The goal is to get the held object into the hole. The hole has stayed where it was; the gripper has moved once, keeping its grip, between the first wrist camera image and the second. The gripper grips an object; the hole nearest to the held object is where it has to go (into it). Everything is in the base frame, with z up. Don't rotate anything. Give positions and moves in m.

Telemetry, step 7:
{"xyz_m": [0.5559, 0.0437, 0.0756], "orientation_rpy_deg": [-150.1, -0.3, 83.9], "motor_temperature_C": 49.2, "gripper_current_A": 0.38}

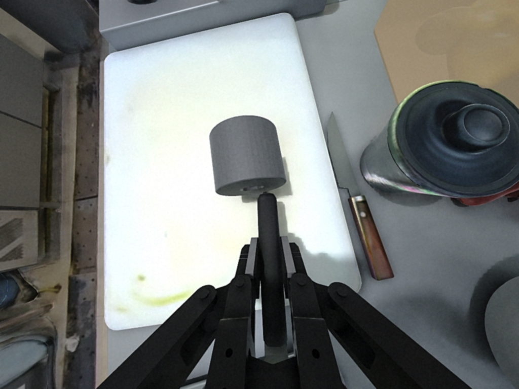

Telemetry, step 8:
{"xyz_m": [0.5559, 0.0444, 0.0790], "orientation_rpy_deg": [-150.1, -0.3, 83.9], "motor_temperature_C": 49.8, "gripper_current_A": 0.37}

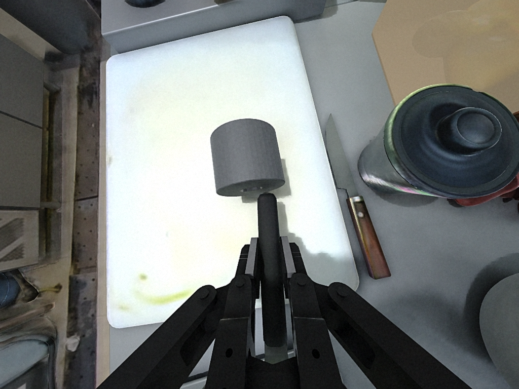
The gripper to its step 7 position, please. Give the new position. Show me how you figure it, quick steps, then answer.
Now at [0.5559, 0.0444, 0.0790]
Move by [0.0000, -0.0007, -0.0034]
x: 0.5559 + 0.0000 = 0.5559
y: 0.0444 - 0.0007 = 0.0437
z: 0.0790 - 0.0034 = 0.0756
So: [0.5559, 0.0437, 0.0756]
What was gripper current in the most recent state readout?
0.37 A
